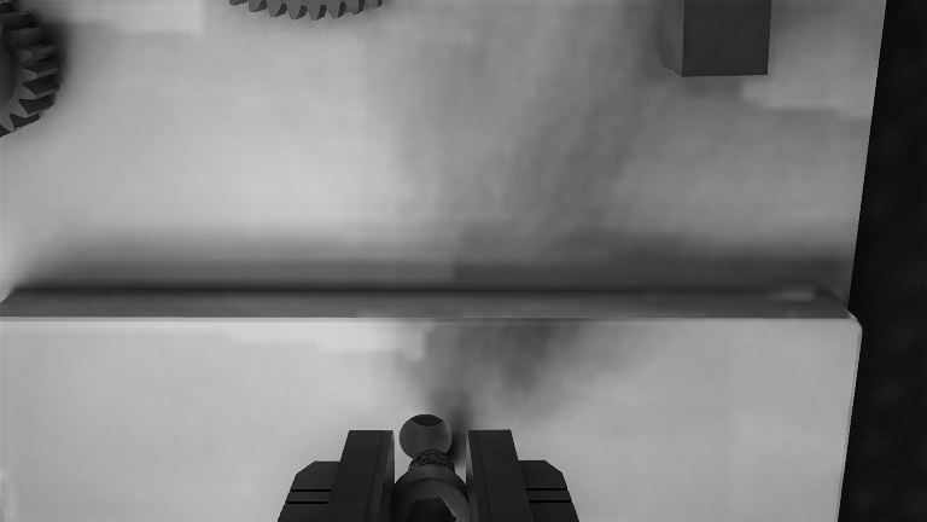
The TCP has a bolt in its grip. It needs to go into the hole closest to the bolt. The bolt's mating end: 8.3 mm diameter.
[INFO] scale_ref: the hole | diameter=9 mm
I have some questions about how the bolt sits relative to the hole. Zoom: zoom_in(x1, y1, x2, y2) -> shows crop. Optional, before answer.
zoom_in(320, 322, 520, 522)
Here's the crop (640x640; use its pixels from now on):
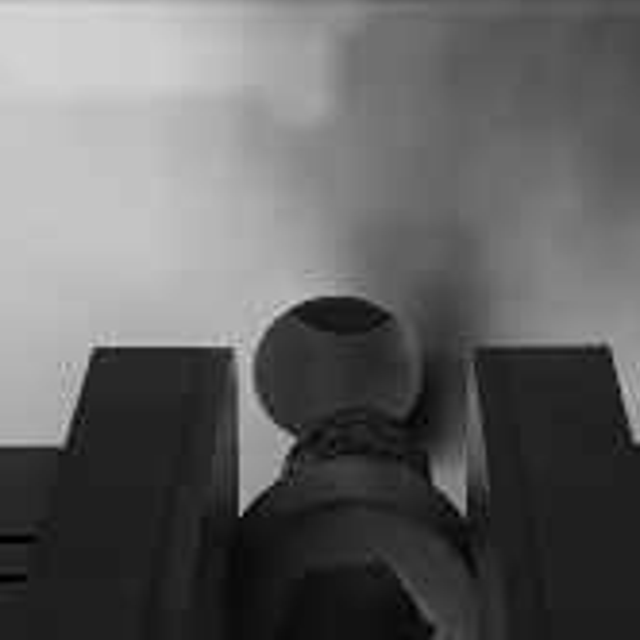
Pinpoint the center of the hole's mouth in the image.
(337, 373)
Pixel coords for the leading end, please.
(356, 481)
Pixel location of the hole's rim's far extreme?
(333, 447)
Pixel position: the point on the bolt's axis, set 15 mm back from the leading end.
(353, 557)
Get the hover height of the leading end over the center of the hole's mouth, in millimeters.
2
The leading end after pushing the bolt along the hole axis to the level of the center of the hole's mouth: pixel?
(357, 464)
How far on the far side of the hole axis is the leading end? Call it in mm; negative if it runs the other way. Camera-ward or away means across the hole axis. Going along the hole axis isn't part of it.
+6
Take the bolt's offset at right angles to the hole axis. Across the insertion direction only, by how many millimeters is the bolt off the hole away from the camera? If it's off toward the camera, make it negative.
+6 mm
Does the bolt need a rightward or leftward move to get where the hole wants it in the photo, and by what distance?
Leftward, 1 mm
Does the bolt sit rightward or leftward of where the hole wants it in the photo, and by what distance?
Rightward, 1 mm
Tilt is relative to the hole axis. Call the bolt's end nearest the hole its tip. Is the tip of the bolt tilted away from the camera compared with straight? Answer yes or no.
yes
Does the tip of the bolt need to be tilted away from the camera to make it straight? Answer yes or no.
no
